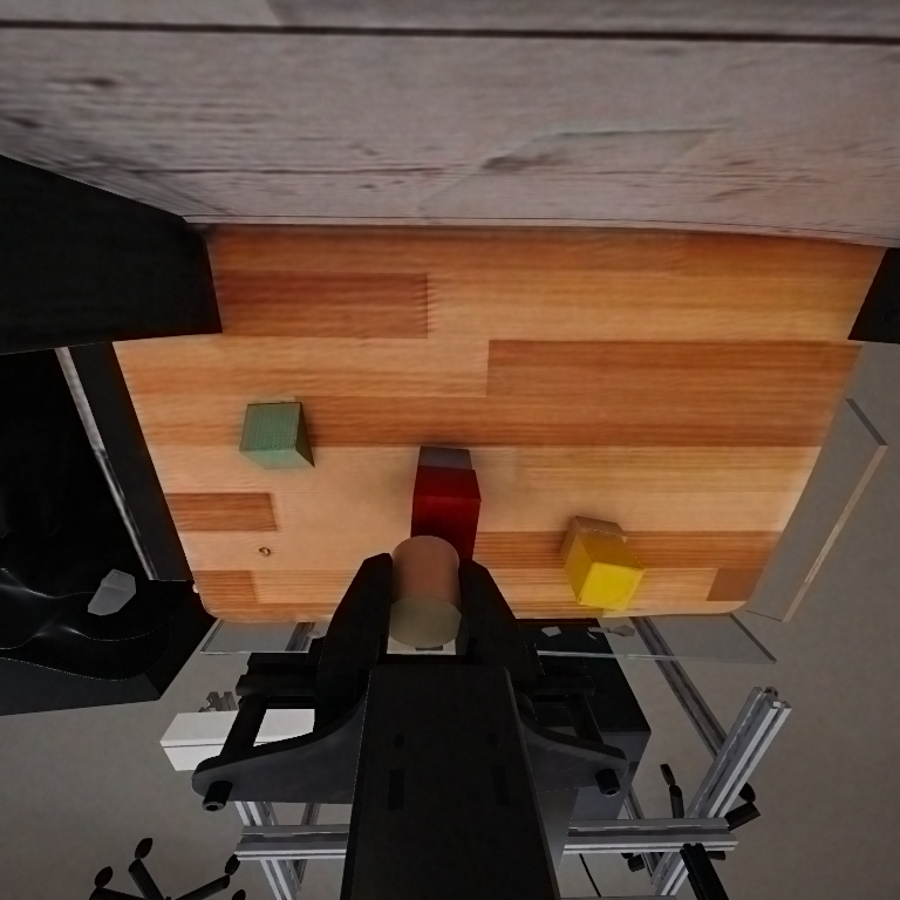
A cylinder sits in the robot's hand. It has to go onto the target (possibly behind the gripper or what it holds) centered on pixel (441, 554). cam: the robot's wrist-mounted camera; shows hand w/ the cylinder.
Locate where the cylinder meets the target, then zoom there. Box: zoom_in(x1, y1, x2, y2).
zoom_in(270, 380, 540, 650)
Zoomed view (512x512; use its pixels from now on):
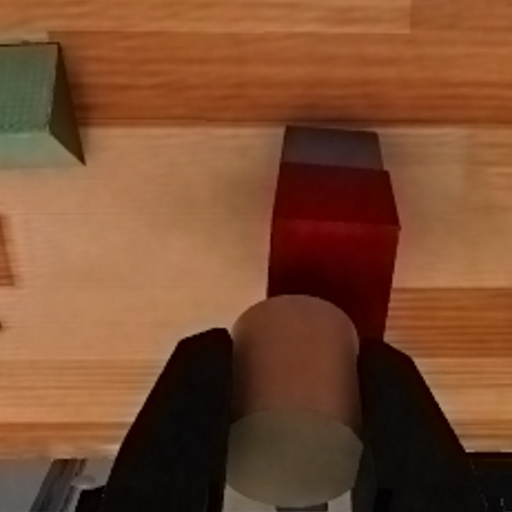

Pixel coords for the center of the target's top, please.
x=324, y=329

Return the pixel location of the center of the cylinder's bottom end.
x=294, y=340

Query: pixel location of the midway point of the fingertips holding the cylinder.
x=291, y=371

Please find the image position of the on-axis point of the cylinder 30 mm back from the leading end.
x=283, y=460

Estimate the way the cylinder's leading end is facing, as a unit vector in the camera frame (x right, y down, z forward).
[0.00, -0.47, 0.88]

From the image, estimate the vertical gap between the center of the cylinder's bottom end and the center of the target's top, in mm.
8.0 mm

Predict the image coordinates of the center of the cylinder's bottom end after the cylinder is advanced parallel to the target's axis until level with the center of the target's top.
x=295, y=317

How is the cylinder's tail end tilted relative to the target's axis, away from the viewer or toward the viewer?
away

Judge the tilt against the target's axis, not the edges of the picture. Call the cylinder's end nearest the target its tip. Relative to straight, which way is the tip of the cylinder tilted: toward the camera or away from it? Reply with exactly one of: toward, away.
toward

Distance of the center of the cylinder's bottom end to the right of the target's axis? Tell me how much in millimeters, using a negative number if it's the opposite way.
-7.1

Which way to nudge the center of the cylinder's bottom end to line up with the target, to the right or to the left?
right

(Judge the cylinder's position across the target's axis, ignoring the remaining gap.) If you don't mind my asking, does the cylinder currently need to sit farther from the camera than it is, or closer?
farther

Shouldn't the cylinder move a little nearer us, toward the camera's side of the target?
No
